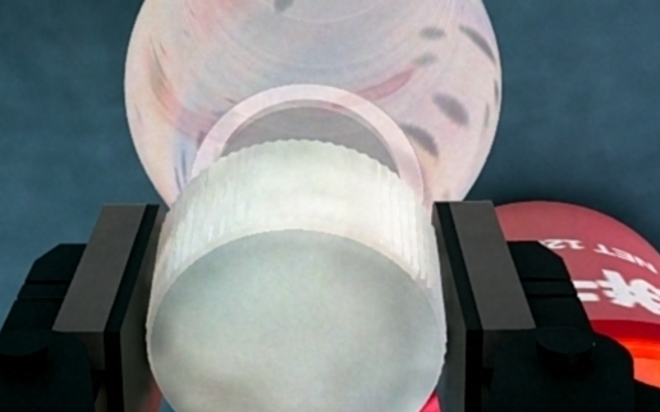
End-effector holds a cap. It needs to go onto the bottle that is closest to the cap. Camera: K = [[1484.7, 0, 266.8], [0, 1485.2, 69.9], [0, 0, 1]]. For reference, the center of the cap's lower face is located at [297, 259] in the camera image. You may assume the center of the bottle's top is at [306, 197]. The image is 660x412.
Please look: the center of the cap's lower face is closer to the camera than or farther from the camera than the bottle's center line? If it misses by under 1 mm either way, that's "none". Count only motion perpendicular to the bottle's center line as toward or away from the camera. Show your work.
Leading end at [297, 259], bottle at [306, 197]
Gap along the axis ≈ 28.7 mm
Pushed straight on, it lands at [302, 175]
Its miss has a component of 21.9 px closer to the camera
Scale that way ≈ 6.92 px/mm
Offset = 21.9 / 6.92 = 3.2 mm
Answer: closer
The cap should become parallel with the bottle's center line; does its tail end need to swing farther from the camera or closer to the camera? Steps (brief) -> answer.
Leading end at [297, 259]
10 mm back along its center line: [296, 310]
If it were straight, that would be at [295, 295]
The difference has a component of 15.6 px farther from the camera
At about 8.29 px/mm, that's 15.6 / 8.29 = 1.9 mm
Its tail end leans asin(1.9 / 10) = 11° that way, so its leading end points closer to the camera
Answer: closer
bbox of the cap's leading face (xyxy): [158, 137, 438, 371]
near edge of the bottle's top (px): [312, 84]
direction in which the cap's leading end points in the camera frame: [0.03, -0.45, 0.89]
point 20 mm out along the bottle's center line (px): [302, 255]
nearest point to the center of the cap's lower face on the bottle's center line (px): [301, 284]
